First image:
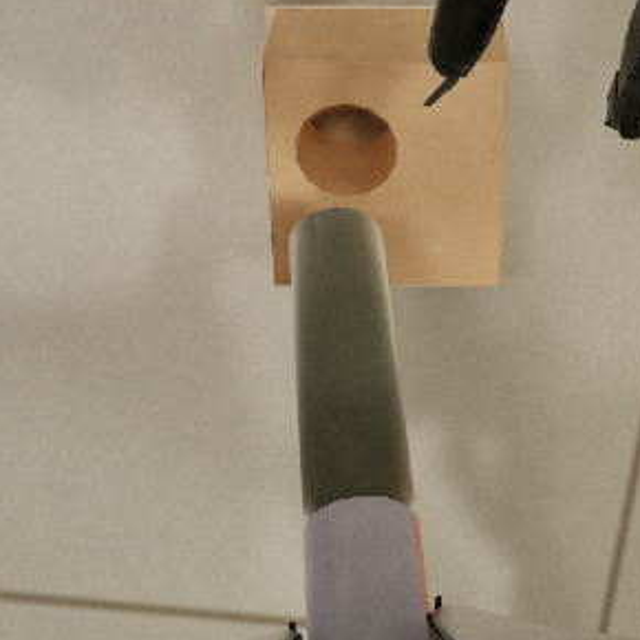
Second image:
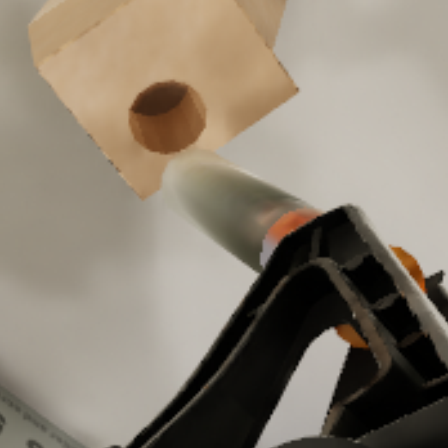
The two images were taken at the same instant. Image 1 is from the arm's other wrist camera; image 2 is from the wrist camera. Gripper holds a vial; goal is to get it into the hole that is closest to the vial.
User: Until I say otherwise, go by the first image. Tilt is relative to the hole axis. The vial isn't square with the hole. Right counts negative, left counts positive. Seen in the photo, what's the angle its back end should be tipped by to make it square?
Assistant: 7.5°

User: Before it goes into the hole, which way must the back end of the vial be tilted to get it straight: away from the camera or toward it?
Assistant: The back end must be tilted 13.6° toward the camera.
